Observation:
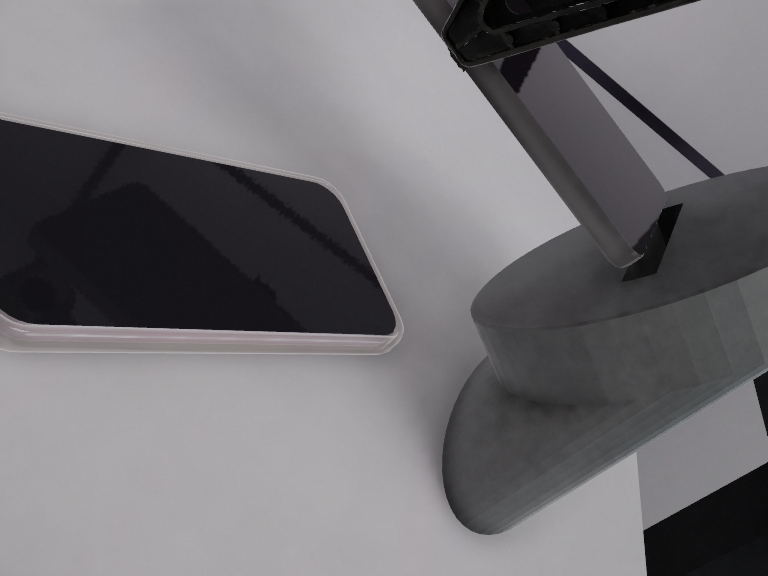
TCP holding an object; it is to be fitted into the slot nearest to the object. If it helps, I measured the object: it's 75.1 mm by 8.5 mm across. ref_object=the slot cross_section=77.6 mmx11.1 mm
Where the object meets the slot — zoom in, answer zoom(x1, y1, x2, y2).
zoom(348, 0, 768, 420)
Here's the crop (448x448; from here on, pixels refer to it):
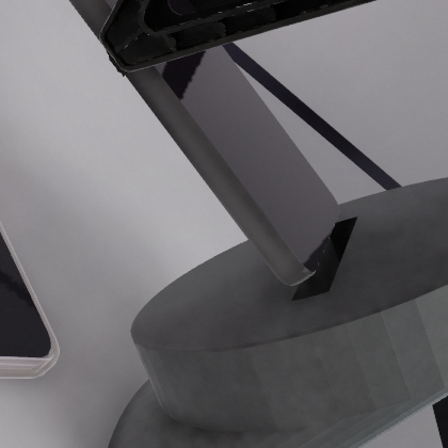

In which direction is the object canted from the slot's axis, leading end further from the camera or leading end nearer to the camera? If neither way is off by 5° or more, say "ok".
ok

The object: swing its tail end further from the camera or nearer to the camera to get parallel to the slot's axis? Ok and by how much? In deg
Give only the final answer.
Nearer, 3°

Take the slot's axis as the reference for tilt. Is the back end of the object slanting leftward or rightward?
It slants leftward.

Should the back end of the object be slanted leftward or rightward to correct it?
It should be slanted rightward.
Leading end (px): [318, 247]
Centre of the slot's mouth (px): [327, 254]
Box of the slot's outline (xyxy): [290, 216, 358, 302]
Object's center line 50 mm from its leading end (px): [225, 122]
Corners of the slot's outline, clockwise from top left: [327, 225], [358, 216], [328, 292], [290, 302]
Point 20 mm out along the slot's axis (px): [306, 196]
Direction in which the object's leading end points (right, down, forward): [0.61, 0.79, 0.06]
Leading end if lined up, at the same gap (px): [324, 246]
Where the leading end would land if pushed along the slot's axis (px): [321, 256]
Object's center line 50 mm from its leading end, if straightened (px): [265, 100]
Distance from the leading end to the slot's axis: 0.2 cm
